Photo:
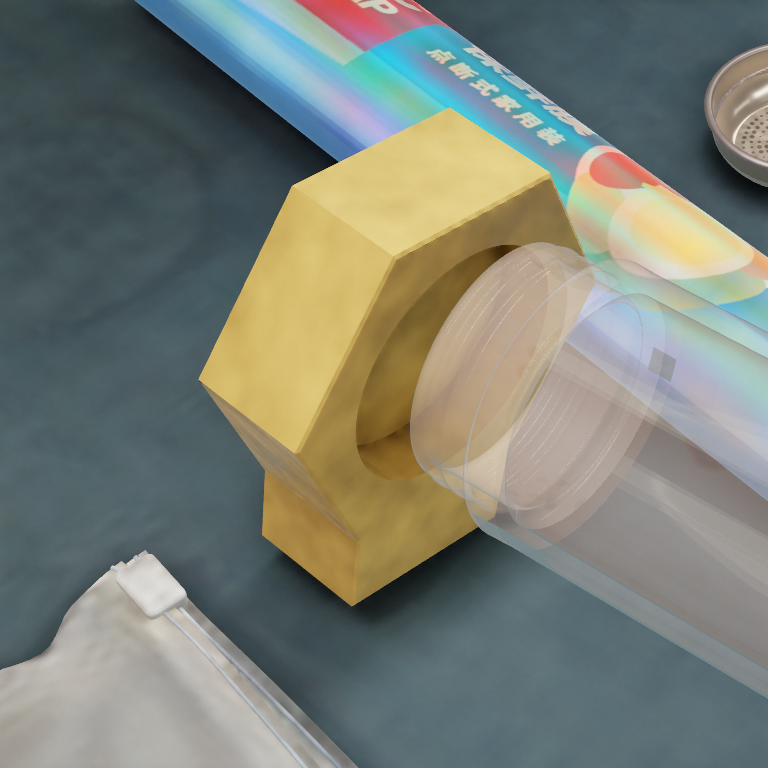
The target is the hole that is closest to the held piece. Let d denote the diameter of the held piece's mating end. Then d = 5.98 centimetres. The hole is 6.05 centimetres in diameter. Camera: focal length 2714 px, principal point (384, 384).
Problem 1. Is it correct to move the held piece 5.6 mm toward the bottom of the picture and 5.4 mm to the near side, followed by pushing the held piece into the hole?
No. Tilt the held piece's back end 6° toward the bottom of the picture, pivoting on its leading end. Then make that move, and push it straight in.
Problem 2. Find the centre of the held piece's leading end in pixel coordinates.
(492, 359)
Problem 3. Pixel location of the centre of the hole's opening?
(454, 364)
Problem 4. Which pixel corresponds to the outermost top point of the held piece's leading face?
(558, 247)
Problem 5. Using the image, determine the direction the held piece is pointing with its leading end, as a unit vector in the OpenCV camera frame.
[-0.76, -0.44, 0.48]
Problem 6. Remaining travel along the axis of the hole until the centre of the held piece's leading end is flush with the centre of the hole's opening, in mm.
4.2 mm
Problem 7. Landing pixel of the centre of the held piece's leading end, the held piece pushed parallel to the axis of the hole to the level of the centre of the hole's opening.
(478, 350)
